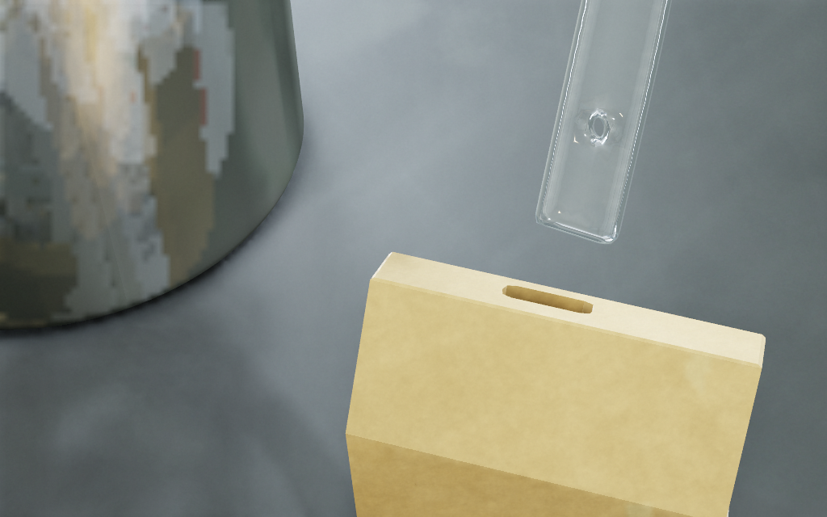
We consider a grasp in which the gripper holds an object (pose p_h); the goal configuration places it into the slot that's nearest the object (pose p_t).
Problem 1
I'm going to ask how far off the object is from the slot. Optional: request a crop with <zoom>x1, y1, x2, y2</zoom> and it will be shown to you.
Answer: <zoom>310, 0, 810, 500</zoom>
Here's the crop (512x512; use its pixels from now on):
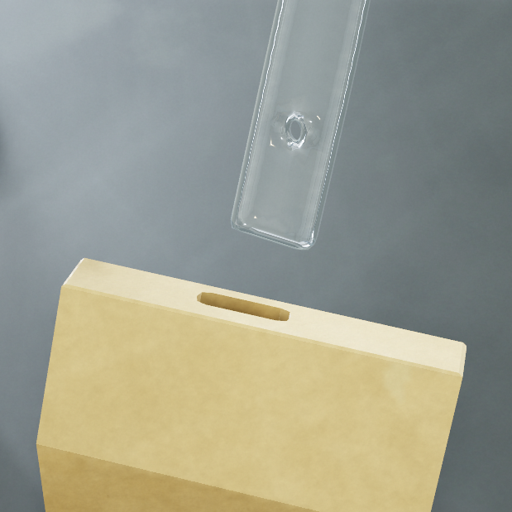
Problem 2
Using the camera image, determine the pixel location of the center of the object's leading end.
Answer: [270, 240]
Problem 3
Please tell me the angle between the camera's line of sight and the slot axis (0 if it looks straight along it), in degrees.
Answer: 70°
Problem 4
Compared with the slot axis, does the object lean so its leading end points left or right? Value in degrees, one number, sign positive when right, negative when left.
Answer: 0
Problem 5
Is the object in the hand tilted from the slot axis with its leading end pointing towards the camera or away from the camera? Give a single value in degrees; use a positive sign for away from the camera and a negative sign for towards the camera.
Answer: -5
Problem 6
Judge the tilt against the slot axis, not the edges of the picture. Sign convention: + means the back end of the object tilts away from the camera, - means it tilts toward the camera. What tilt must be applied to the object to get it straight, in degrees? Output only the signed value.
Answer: -5
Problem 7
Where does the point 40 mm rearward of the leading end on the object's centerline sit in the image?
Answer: [316, 16]
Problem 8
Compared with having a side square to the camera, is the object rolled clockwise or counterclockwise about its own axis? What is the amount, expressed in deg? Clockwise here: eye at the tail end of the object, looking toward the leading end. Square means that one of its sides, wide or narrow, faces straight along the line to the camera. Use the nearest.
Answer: clockwise, 26°
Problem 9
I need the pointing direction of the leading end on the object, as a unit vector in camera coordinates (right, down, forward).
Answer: [-0.17, 0.95, 0.26]
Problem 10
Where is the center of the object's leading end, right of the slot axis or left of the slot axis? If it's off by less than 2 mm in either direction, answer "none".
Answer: right
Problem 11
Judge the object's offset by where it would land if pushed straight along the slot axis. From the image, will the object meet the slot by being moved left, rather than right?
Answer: Yes
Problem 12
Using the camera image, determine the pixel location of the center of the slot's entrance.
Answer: [243, 306]
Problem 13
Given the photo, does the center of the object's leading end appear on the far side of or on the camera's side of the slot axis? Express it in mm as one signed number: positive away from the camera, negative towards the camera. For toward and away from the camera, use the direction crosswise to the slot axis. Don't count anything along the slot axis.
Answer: 1
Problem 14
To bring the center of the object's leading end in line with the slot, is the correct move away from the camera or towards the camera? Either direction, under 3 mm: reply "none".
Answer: none
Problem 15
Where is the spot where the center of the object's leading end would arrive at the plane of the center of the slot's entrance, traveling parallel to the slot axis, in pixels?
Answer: [257, 308]
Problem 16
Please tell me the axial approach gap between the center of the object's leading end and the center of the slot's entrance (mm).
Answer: 13 mm
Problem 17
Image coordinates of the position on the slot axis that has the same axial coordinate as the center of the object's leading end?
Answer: [256, 238]
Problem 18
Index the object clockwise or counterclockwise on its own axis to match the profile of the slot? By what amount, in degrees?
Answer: counterclockwise, 22°
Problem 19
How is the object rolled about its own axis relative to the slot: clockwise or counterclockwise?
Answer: clockwise
